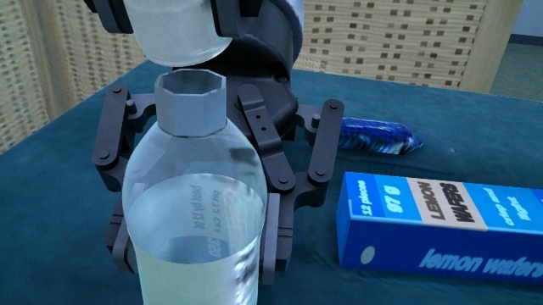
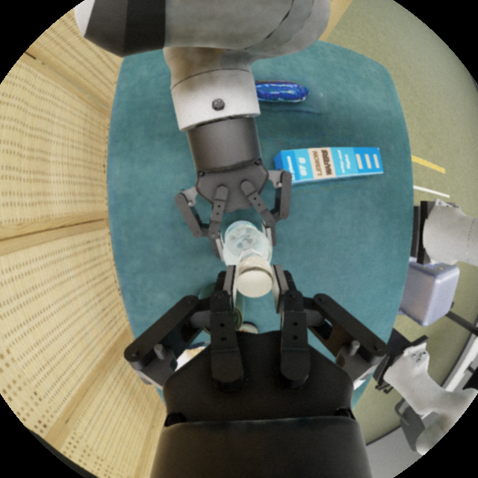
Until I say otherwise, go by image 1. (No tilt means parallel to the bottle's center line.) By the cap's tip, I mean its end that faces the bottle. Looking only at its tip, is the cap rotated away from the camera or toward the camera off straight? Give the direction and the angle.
Away from the camera, 15°
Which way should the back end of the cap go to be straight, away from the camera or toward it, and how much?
Away from the camera, 15 degrees.
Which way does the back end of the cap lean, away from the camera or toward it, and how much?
Toward the camera, 15 degrees.
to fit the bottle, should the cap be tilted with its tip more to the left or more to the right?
left
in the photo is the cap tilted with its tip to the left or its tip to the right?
right
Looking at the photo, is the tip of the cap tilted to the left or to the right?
To the right.
